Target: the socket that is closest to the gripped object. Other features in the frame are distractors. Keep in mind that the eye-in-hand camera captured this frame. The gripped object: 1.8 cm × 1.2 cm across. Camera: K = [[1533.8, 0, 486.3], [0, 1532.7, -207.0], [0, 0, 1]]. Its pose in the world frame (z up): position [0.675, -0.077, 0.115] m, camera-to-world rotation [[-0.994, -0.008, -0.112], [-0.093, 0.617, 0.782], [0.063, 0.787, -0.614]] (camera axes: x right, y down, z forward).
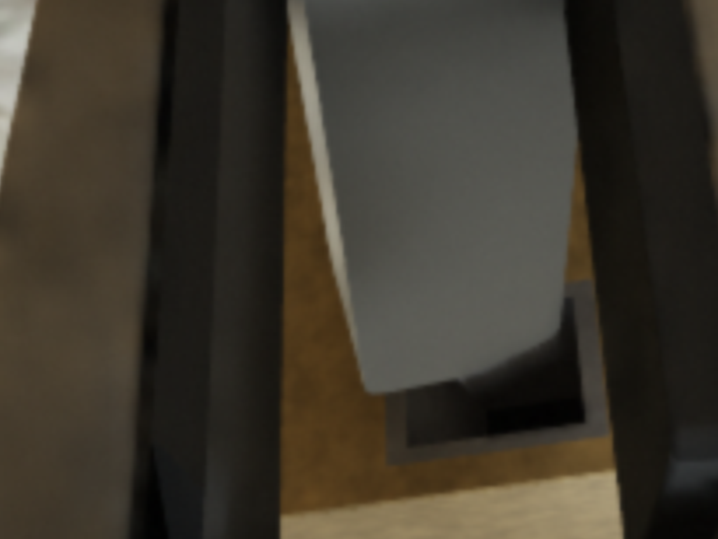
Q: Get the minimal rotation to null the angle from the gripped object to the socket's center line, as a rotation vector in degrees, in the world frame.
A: [0, 0, 15]
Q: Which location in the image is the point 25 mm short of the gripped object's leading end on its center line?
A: (439, 204)
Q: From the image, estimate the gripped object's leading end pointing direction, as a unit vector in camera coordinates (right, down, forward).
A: [0.00, 0.62, 0.79]
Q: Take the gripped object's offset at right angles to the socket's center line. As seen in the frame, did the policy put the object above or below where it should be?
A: Below
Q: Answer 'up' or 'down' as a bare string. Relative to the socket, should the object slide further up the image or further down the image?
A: up
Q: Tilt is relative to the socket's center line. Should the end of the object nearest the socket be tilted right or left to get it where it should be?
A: right
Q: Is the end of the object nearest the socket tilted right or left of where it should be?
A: left
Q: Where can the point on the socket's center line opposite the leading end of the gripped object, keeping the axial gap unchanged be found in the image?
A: (428, 298)
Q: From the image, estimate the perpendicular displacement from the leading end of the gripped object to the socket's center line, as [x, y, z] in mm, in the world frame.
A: [1.5, 0.5, -1.6]
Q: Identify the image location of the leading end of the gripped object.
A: (445, 313)
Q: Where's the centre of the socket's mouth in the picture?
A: (491, 370)
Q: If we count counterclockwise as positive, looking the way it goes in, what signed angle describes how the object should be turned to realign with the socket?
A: -13.9°
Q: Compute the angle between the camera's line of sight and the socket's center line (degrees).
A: 21.8
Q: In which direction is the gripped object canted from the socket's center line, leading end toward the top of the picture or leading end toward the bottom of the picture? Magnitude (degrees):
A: 1.0° down
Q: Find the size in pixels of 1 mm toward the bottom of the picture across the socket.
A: 9.7
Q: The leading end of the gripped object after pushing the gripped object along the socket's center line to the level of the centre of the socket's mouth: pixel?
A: (506, 384)
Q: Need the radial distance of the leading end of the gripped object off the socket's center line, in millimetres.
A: 2.2
